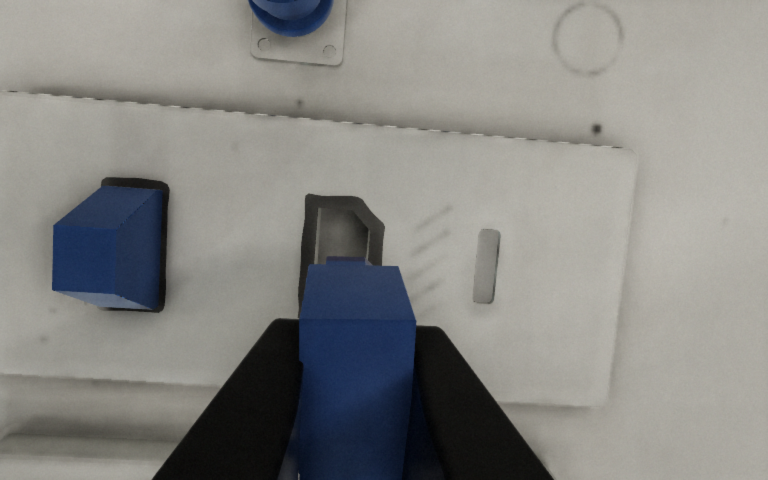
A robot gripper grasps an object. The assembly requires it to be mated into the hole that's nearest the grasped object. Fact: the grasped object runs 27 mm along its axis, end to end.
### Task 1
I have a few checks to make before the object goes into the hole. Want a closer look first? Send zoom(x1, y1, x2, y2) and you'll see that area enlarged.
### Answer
zoom(200, 110, 510, 420)
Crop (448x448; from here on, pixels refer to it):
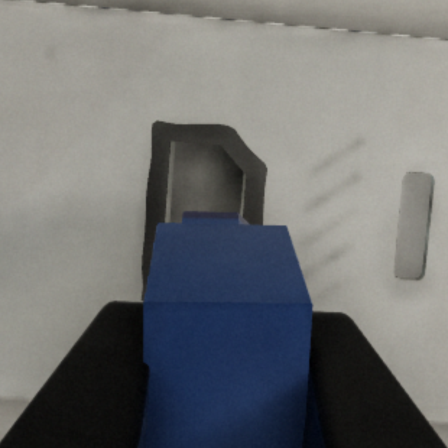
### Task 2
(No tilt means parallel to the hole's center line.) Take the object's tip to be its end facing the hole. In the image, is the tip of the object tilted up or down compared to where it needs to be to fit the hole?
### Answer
up
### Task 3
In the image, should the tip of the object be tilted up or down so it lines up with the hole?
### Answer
down
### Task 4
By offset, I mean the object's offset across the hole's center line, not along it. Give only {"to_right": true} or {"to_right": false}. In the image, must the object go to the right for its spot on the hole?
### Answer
{"to_right": false}
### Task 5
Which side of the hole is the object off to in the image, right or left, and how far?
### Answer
Right, 2 mm
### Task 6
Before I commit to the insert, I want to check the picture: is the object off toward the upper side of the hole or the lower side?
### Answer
It's off toward the lower side in the picture.
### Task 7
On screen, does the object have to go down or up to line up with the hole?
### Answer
Up
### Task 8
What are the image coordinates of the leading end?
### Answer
(217, 285)
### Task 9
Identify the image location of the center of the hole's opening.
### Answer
(204, 216)
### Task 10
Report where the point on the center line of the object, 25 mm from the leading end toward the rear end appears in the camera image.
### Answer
(223, 418)
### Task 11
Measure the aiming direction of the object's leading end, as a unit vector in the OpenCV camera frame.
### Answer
[-0.08, -0.28, 0.96]
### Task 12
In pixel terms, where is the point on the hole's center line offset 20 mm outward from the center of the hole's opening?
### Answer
(199, 242)
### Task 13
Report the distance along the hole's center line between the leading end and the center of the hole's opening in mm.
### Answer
Hard to tell when looking along the axis: probably 10 to 21 mm. A side view would help.
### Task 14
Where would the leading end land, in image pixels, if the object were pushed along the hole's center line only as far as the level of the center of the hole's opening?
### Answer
(218, 259)
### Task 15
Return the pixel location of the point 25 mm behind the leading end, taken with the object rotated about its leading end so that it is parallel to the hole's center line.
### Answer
(216, 360)
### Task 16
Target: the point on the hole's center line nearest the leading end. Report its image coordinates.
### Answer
(200, 234)
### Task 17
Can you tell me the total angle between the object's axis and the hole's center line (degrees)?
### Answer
11°
